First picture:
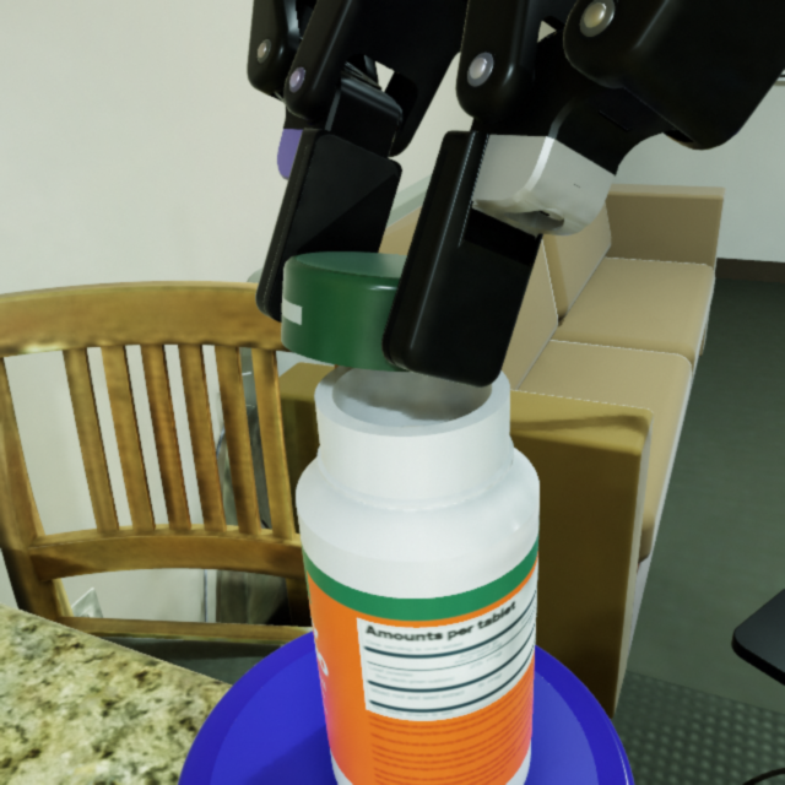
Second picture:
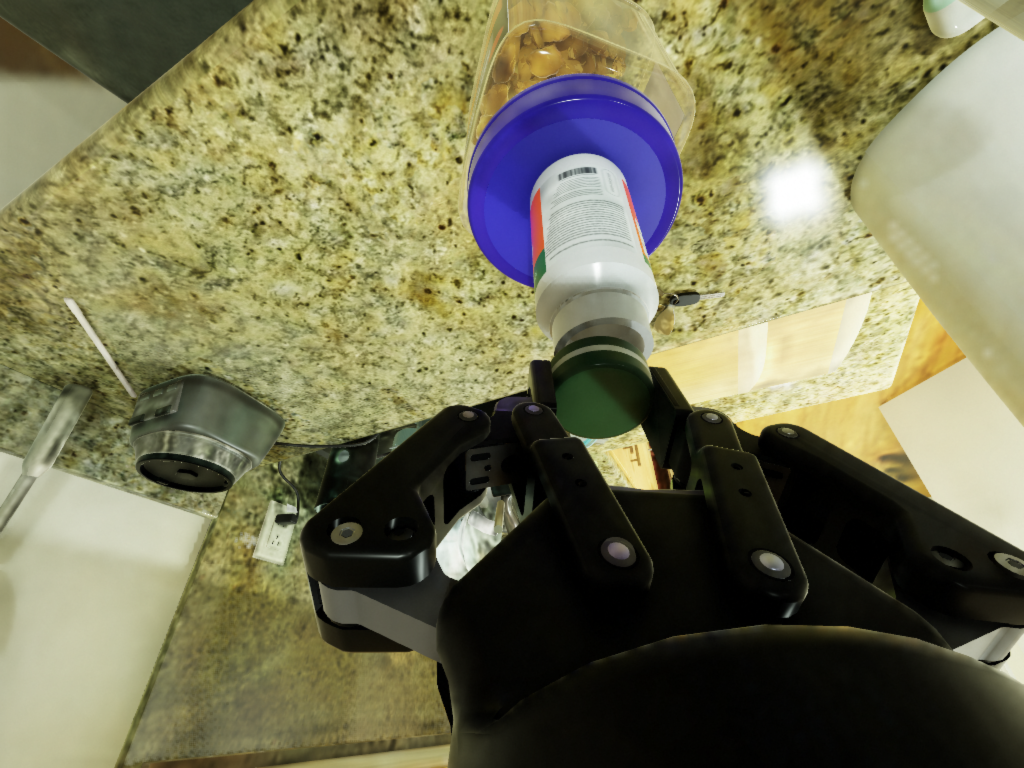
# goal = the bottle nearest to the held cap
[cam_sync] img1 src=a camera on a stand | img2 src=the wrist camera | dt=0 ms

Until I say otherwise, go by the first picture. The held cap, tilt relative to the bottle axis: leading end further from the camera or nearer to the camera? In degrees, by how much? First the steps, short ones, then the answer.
If it were straight, the held cap would be seen about 67° from end-on
It's seen about 77° from end-on
Its rear end leans 77 - 67 = 10° further from the camera, so its leading end points nearer to the camera
Answer: Nearer, 10°
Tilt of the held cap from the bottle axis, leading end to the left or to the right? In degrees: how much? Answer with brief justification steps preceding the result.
Leading end at [383, 344]
10 mm back along its center line: [387, 292]
If it were straight, that would be at [380, 294]
The difference has a component of 7.5 px to the right
At about 5.44 px/mm, that's 7.5 / 5.44 = 1.4 mm
Its rear end leans asin(1.4 / 10) = 8° that way, so its leading end points to the left
Answer: Left, 8°
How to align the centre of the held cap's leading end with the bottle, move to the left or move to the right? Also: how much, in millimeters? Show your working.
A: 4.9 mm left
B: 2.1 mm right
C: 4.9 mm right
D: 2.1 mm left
Leading end at [383, 344], bottle at [411, 387]
Gap along the axis ≈ 9.3 mm
Pushed straight on, it lands at [386, 388]
Its miss has a component of 25.2 px to the left
Scale that way ≈ 5.16 px/mm
Offset = 25.2 / 5.16 = 4.9 mm
Answer: C
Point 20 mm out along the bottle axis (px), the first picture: [406, 289]
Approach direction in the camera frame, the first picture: [0.06, 0.89, 0.45]
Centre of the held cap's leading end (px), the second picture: [596, 377]
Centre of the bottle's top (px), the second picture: [603, 352]
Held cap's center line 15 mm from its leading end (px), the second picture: [600, 404]
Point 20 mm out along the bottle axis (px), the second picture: [610, 394]
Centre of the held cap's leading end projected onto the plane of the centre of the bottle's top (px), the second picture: [593, 358]
